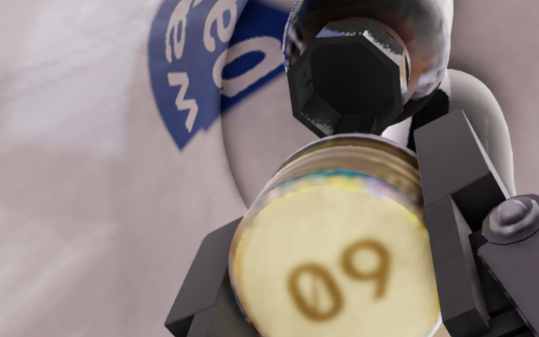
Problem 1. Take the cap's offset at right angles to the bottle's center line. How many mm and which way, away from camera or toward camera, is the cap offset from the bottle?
6.5 mm away from the camera.

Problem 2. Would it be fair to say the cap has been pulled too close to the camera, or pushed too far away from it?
pushed

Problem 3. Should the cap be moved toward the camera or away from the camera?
toward the camera

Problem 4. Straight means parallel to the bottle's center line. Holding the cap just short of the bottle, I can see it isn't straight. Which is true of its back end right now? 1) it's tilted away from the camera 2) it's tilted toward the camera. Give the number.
2

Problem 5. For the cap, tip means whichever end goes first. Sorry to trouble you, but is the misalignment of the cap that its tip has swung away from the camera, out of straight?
Yes

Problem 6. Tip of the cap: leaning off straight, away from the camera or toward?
Away

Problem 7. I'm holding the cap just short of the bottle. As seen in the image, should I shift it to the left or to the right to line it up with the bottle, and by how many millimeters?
To the left, 9.2 mm

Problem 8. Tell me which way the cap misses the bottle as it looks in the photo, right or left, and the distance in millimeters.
Right, 9.2 millimeters
